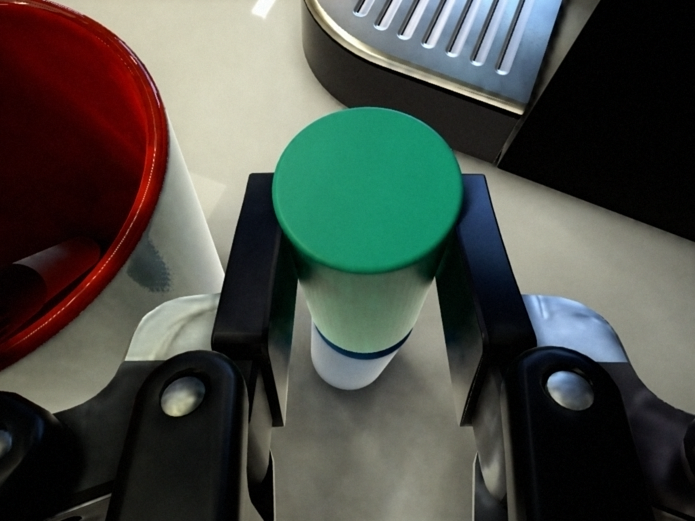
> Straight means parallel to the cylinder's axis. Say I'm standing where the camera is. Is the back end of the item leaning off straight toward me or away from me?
Toward
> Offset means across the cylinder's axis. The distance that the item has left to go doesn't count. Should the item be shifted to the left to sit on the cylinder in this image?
No
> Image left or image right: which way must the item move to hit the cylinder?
Image right
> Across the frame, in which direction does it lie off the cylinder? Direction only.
left
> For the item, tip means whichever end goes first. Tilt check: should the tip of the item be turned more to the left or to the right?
left
